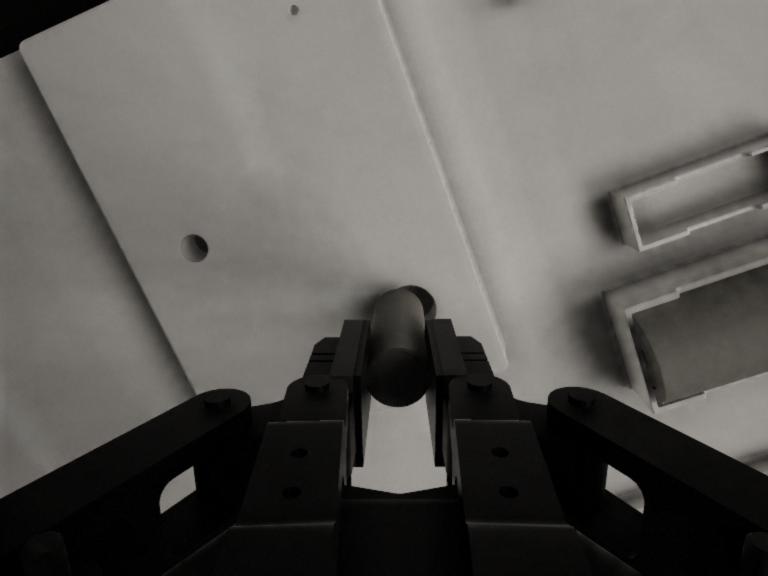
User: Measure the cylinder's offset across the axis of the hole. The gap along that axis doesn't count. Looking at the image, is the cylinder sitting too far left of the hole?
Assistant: Yes
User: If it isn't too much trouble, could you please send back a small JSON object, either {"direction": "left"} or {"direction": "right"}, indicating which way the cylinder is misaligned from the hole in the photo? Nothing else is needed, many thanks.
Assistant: {"direction": "left"}
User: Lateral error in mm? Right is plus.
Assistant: -4 mm
